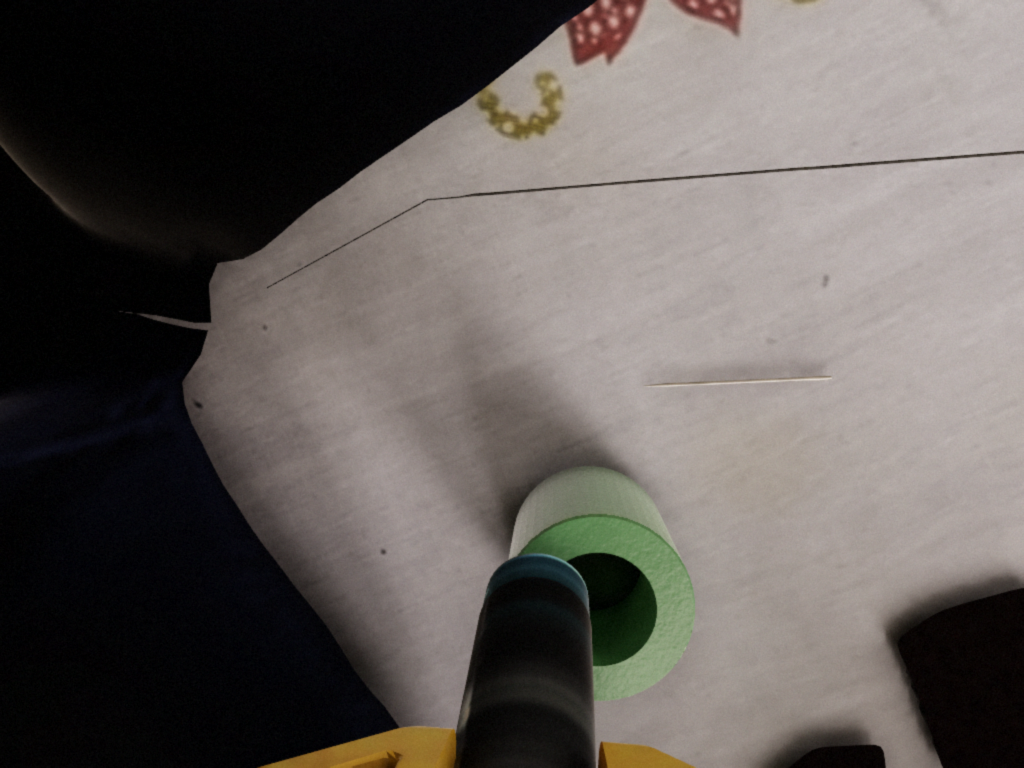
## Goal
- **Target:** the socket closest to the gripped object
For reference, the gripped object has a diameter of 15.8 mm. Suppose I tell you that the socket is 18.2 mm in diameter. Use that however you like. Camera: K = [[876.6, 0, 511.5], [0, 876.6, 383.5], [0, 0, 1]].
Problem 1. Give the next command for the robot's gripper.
Swing the gripped object's tail end 2 degrees to the right and 14 degrees toward the viewer, pivoting on its leading end. Shift the gripped object 0.0090 m to the right and 0.0056 m away from the viewer. Then push it straight in.
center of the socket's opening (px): (598, 609)
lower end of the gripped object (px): (537, 597)
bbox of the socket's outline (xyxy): [539, 552, 656, 666]
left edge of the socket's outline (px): (539, 611)
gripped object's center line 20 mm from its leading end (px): (529, 689)
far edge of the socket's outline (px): (600, 666)
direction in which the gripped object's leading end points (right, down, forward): [0.07, -0.34, 0.94]
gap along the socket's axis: 0.0095 m
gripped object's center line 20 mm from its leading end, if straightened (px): (533, 653)
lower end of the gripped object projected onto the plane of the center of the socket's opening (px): (538, 576)
